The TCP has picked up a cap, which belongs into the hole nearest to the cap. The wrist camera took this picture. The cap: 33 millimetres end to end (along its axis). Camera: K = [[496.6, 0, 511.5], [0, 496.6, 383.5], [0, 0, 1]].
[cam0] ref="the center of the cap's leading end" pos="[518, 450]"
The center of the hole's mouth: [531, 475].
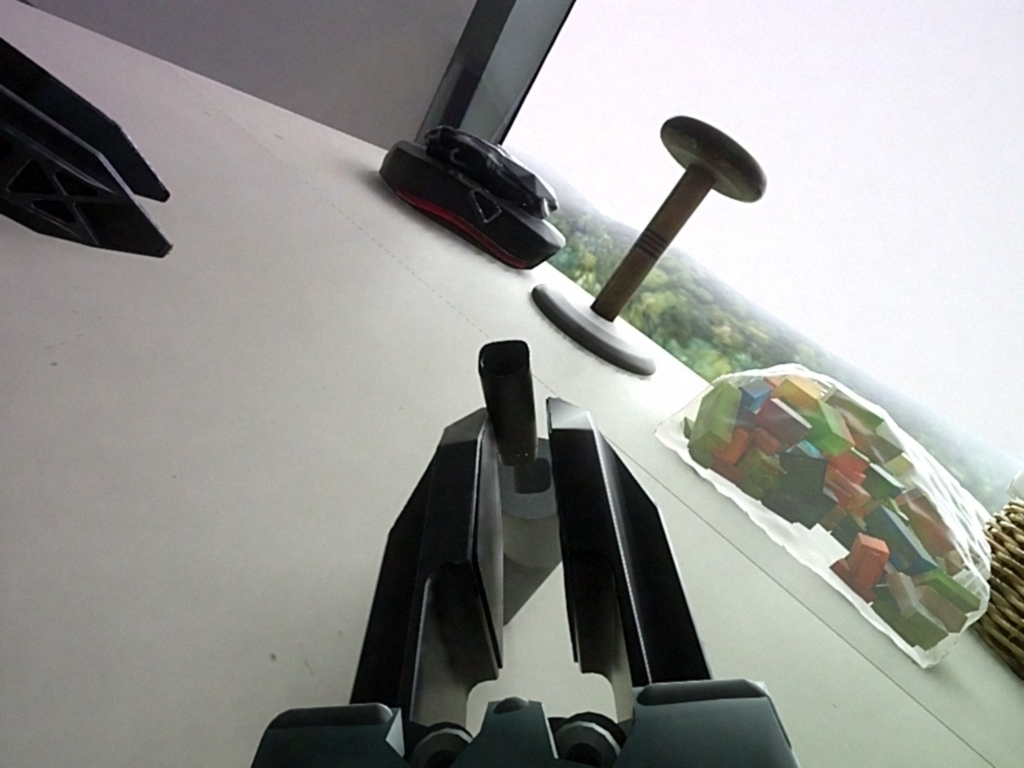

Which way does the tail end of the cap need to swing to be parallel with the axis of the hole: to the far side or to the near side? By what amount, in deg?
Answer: far side, 1°
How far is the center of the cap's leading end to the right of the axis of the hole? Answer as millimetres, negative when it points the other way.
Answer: -2.7
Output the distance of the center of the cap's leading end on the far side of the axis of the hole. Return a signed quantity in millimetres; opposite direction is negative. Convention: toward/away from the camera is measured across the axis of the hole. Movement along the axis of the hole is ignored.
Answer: -2.8
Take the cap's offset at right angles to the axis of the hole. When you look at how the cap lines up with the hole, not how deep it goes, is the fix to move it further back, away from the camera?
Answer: Yes
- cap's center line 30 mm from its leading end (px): [506, 369]
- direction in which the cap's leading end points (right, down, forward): [0.09, 0.65, 0.75]
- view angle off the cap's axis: 33°
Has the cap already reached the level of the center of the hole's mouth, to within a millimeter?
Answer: no
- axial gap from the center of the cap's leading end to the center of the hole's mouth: 17.2 mm
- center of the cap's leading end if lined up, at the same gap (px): [527, 439]
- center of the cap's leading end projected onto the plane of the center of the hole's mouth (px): [522, 485]
